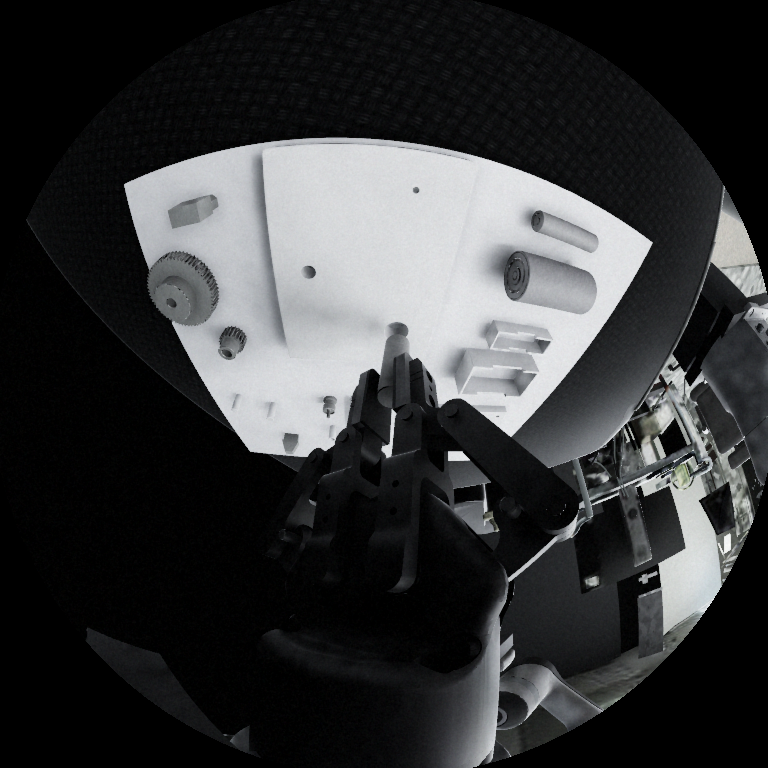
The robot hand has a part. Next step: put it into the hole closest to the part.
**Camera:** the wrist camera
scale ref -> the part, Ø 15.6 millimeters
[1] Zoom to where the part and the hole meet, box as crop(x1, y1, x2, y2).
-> crop(300, 250, 470, 420)
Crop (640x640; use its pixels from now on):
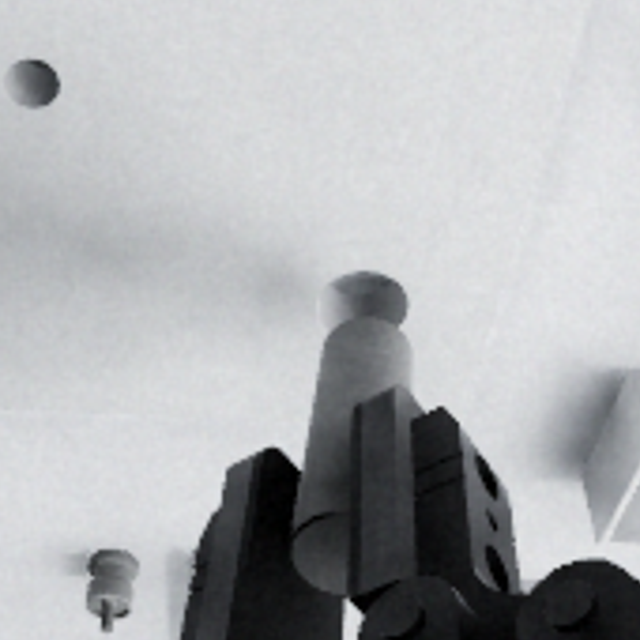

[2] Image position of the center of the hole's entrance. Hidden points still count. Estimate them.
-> (362, 307)

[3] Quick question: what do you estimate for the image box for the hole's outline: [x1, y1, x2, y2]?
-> [316, 272, 408, 341]

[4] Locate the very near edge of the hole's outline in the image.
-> (359, 271)

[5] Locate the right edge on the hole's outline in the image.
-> (408, 304)

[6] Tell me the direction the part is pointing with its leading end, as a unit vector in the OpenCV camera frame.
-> [0.10, -0.66, 0.75]

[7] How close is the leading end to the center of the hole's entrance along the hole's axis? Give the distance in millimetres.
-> 16.6 mm

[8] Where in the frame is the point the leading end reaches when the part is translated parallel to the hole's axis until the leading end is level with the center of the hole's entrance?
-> (362, 292)

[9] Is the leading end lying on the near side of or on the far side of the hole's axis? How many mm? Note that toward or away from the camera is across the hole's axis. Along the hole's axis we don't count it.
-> near side, 3.6 mm

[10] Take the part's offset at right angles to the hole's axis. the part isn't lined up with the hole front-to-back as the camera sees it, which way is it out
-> forward, toward the camera

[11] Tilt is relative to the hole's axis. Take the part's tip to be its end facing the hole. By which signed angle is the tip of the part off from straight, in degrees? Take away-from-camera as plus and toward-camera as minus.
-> +11.0°

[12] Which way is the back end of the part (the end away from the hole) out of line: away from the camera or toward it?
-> Toward it

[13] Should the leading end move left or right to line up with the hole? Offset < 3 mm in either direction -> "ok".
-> ok

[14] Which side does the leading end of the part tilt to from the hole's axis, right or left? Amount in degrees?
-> right, 5.5 degrees

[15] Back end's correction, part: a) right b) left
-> a
